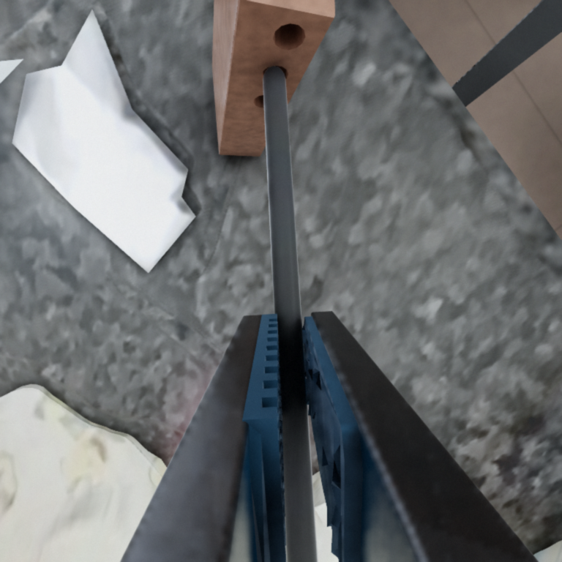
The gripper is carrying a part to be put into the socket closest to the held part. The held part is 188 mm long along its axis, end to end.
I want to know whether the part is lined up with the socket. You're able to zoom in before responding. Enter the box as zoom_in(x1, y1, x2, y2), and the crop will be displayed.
zoom_in(180, 60, 340, 220)
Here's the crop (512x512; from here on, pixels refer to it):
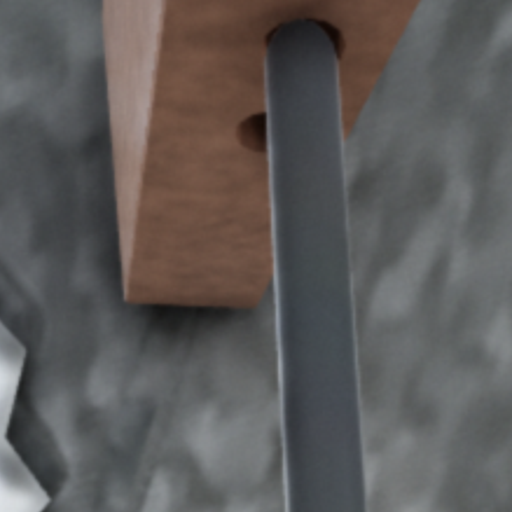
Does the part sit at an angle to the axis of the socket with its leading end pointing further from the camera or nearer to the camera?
further
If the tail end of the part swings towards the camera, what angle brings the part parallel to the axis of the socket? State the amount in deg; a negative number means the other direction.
-16
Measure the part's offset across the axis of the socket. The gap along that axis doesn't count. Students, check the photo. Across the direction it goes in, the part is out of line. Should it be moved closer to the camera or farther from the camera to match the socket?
Farther
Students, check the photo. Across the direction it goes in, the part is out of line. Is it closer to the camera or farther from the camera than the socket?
Closer
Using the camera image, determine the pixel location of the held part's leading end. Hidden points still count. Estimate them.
(299,46)
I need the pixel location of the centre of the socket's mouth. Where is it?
(303,48)
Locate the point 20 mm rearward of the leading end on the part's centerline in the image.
(309,217)
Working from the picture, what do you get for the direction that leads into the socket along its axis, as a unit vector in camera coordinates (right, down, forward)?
[-0.06, -0.99, -0.11]
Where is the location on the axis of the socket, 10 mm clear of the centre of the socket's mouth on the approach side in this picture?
(309,147)
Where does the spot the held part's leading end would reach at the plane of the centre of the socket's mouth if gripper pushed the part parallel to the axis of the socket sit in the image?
(298,29)
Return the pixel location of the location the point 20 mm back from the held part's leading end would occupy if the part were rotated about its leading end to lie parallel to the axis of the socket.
(311,249)
